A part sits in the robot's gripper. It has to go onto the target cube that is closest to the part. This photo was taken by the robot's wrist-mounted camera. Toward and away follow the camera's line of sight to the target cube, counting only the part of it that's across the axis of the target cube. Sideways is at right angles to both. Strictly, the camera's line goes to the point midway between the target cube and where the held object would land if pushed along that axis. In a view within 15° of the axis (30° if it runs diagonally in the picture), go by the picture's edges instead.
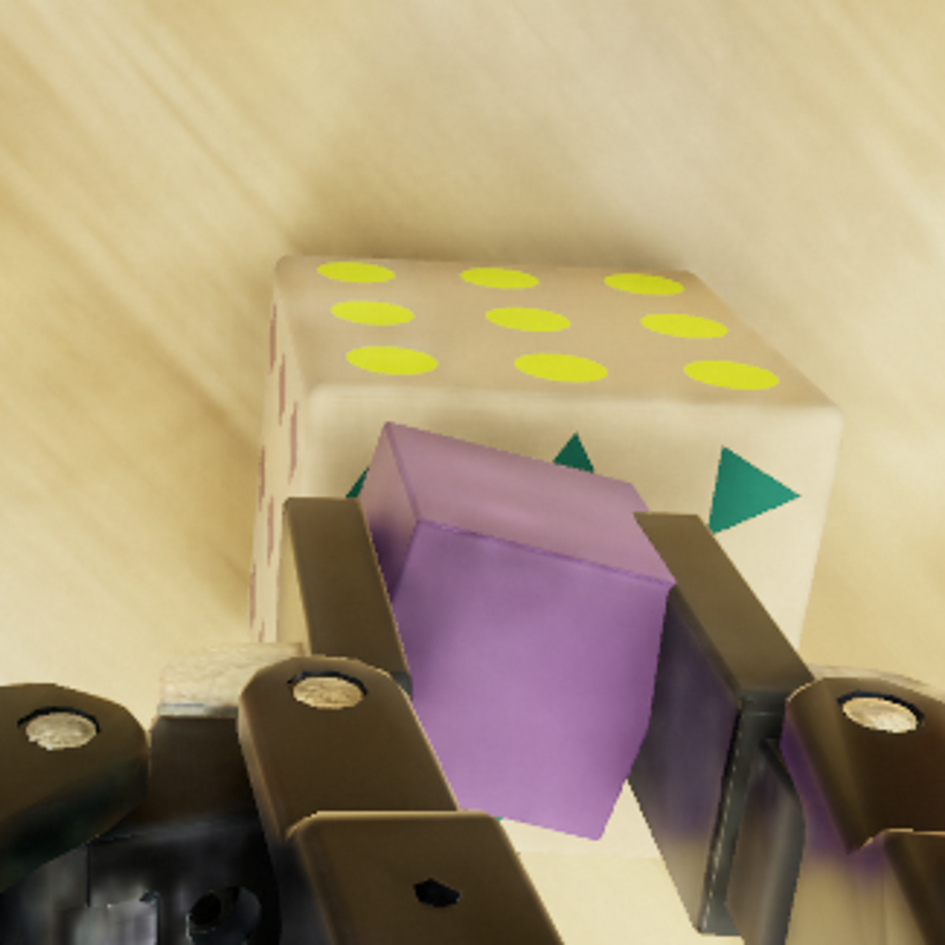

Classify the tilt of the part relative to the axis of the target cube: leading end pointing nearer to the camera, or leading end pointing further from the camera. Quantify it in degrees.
further, 1 degree

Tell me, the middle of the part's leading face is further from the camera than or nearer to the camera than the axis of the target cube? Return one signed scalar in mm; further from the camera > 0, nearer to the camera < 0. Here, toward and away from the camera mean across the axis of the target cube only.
-14.9

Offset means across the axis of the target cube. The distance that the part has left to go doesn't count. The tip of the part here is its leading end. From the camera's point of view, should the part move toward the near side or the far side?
Toward the far side.

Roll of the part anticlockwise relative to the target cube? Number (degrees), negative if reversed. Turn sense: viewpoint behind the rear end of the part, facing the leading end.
-12

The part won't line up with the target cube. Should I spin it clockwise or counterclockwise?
Spin it 12° counterclockwise.

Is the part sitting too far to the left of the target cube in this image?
Yes

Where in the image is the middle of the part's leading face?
[466, 567]

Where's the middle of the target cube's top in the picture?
[545, 640]

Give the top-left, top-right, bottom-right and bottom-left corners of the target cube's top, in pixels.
[310, 388], [852, 412], [756, 868], [271, 844]

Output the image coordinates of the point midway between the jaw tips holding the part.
[481, 598]

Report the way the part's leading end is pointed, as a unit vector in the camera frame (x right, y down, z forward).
[0.05, -0.37, 0.93]

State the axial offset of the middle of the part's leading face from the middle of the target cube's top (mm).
7.2 mm

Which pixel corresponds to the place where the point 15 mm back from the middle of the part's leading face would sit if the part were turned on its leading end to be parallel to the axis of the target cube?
[493, 635]

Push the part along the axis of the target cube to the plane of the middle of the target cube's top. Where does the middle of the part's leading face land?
[455, 538]

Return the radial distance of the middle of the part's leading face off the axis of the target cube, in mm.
15.5 mm
